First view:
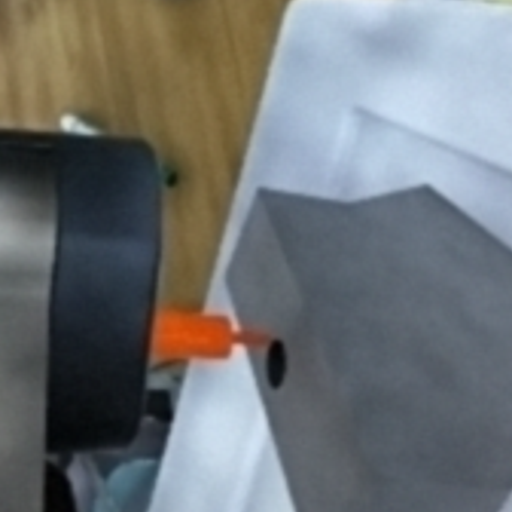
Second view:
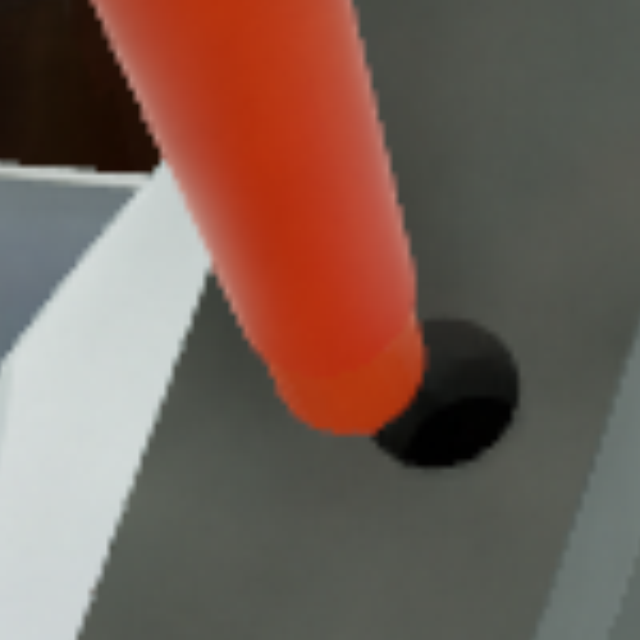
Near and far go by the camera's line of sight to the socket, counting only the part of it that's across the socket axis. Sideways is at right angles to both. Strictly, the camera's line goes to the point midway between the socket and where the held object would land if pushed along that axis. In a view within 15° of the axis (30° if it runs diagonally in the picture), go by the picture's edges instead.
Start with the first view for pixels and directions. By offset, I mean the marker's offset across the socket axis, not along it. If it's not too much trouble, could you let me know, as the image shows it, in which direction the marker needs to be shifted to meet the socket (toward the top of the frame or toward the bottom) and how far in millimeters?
Toward the bottom of the frame, 4.2 mm
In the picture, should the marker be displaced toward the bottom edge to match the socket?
Yes
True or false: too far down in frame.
False
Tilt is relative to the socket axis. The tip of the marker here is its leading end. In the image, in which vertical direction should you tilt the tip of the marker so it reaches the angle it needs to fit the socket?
Down
